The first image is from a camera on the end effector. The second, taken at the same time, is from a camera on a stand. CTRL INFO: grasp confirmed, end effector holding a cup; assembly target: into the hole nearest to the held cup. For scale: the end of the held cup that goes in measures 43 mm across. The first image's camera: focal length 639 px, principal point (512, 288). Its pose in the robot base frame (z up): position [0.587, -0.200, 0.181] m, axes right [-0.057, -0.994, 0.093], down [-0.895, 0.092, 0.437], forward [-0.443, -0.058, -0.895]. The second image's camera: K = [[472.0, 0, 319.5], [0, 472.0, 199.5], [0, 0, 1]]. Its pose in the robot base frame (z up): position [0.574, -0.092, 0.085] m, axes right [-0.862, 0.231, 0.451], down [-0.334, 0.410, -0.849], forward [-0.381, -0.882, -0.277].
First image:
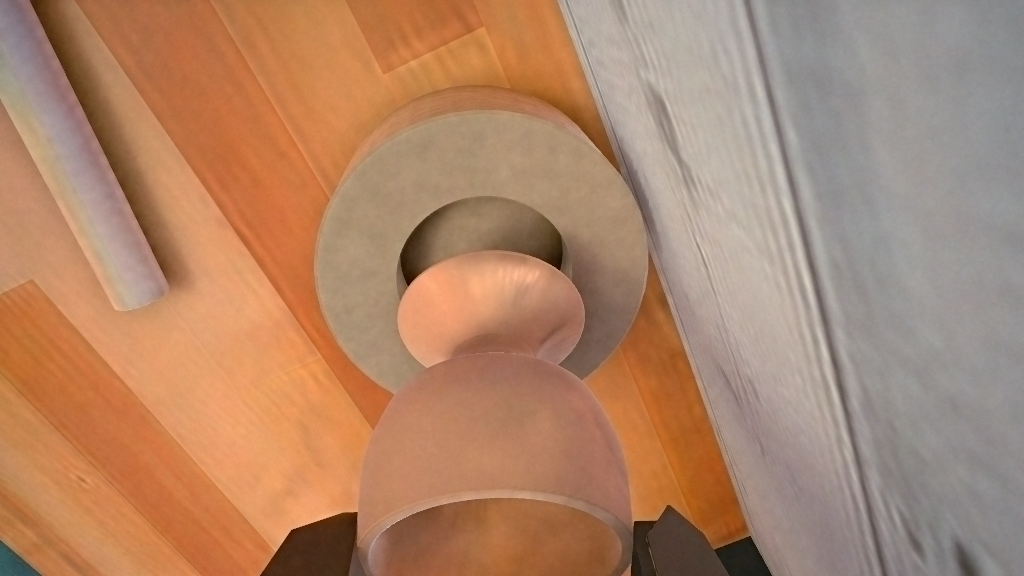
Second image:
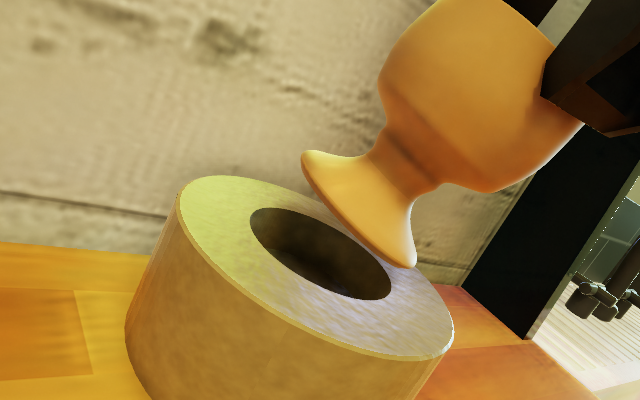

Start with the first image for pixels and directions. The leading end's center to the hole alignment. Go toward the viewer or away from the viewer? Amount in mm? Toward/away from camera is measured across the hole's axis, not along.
toward, 3 mm

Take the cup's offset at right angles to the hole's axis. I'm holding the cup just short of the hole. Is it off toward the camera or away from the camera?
It's off away from the camera.

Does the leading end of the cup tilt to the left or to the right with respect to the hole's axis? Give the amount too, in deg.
right, 5°

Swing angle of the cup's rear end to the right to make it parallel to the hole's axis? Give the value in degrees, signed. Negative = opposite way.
5

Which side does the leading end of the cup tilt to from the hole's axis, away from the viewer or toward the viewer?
toward
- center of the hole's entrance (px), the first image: (485, 280)
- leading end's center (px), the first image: (491, 316)
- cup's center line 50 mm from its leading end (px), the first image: (495, 519)
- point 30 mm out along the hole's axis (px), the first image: (493, 342)
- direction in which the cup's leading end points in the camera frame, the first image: [-0.04, -0.68, 0.73]
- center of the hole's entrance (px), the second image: (322, 249)
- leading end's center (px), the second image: (353, 213)
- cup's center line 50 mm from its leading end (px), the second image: (493, 77)
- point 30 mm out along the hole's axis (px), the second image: (373, 155)
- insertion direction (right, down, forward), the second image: [-0.45, 0.85, 0.28]
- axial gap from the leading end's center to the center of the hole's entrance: 13 mm
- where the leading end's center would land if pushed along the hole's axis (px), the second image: (331, 252)
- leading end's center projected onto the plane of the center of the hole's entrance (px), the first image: (488, 291)

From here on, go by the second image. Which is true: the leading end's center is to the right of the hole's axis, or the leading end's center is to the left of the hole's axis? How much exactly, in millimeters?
right, 3 mm

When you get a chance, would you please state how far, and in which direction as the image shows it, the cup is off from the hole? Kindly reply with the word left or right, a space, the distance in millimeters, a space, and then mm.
right 3 mm
